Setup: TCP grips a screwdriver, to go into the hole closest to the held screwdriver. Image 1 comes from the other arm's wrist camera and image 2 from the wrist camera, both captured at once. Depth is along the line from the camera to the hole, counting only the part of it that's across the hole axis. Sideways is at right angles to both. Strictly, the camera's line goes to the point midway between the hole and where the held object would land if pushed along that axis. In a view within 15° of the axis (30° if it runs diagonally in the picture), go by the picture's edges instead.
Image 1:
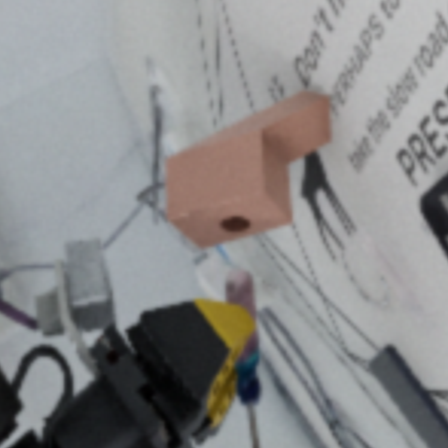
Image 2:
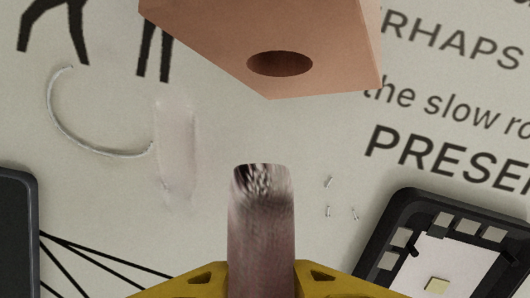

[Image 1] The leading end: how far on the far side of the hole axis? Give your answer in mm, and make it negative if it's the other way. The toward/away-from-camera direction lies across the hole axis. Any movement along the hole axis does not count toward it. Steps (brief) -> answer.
Image 1: leading end at x=239, y=272, hole at x=235, y=224
Image 2: leading end at x=261, y=163, hole at x=279, y=65
Let g be the gap along the axis, d the offset away from image 1's camera, and s the offset to the right in image 1
s ≈ -0.4 mm
In image 1 it looks 29.2 mm out along the axis: 0.89 g + 0.46 d = 29.2
In image 2 it looks -4.8 mm across the axis (right is positive): -1.0 d - 0.05 s = -4.8
Solving: g = 30.3 mm, d = 4.8 mm
=> 4.8
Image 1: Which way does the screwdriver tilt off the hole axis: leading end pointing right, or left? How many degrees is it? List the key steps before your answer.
Leading end at x=239, y=272
50 mm back along its center line: x=244, y=350
If it were straight, that would be at x=248, y=350
The difference has a component of 3.5 px left
At about 1.56 px/mm, that's 3.5 / 1.56 = 2.2 mm
Its tail end leans asin(2.2 / 50) = 3° that way, so its leading end points right
=> 3 degrees right
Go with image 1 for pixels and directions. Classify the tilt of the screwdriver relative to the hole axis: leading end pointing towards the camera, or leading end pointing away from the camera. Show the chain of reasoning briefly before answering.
If it were straight, the screwdriver would be seen about 65° from end-on
It's seen about 64° from end-on
Its tail end leans 65 - 64 = 1° towards the camera, so its leading end points away from the camera
=> away
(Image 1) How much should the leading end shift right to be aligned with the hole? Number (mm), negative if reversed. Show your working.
Leading end at x=239, y=272, hole at x=235, y=224
Gap along the axis ≈ 30.5 mm
Pushed straight in, it lands at x=235, y=228
Its miss has a component of 0.6 px left
Scale that way ≈ 1.47 px/mm
Offset = 0.6 / 1.47 = 0.4 mm
=> 0.4
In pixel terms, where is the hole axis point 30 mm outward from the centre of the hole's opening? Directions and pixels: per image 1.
x=239, y=268
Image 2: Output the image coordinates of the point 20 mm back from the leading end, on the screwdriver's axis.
x=261, y=233
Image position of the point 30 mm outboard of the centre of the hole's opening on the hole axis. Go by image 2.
x=277, y=162
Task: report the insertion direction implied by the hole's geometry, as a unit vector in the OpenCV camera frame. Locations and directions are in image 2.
[0.03, -0.99, 0.13]
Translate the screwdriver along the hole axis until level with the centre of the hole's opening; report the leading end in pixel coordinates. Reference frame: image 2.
x=263, y=64
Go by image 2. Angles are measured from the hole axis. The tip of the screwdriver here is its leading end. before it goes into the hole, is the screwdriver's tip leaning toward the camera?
no
